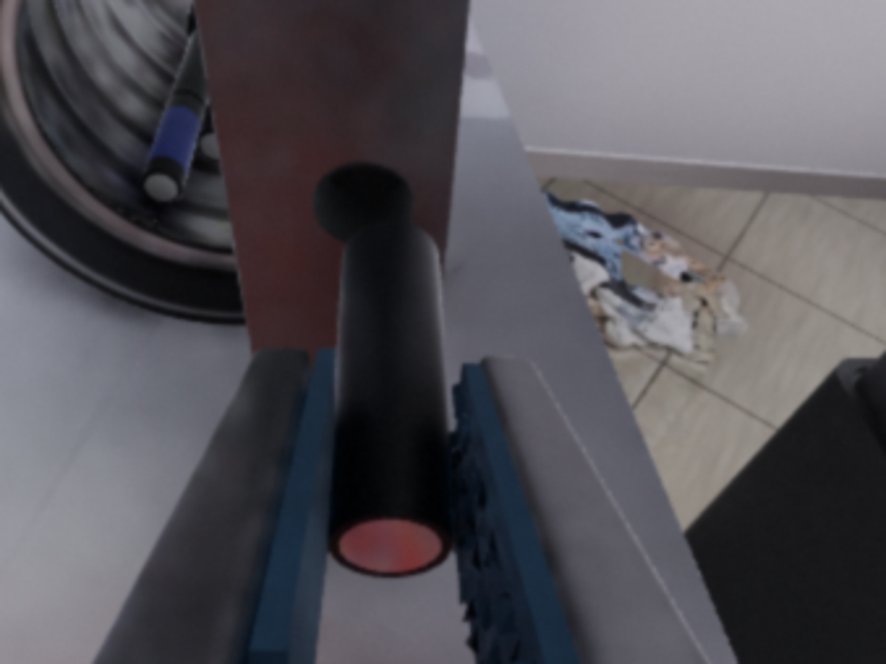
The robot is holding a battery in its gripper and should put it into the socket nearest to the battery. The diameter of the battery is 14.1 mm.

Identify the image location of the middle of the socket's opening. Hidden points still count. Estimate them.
(363, 206)
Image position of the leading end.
(390, 251)
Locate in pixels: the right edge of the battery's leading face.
(436, 252)
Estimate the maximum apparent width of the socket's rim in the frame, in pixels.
102 px
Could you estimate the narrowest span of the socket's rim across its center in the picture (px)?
83 px
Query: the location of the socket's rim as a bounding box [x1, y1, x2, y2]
[312, 162, 414, 246]
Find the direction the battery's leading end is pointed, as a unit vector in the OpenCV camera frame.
[0.00, -0.76, 0.65]
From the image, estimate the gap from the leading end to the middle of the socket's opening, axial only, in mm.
13.8 mm
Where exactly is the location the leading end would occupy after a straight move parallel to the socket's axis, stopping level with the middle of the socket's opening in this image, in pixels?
(392, 193)
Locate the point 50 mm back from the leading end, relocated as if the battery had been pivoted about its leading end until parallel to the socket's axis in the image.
(383, 550)
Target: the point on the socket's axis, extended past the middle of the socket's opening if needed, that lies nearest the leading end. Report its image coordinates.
(360, 263)
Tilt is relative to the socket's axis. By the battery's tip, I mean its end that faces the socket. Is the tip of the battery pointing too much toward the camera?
No
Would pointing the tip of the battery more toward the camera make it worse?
No
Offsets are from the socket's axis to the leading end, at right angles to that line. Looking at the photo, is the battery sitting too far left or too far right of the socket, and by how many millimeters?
Too far right, 4.5 mm
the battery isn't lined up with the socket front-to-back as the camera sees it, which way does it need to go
back, away from the camera
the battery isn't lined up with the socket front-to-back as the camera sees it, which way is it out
forward, toward the camera
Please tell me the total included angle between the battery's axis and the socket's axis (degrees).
2 deg
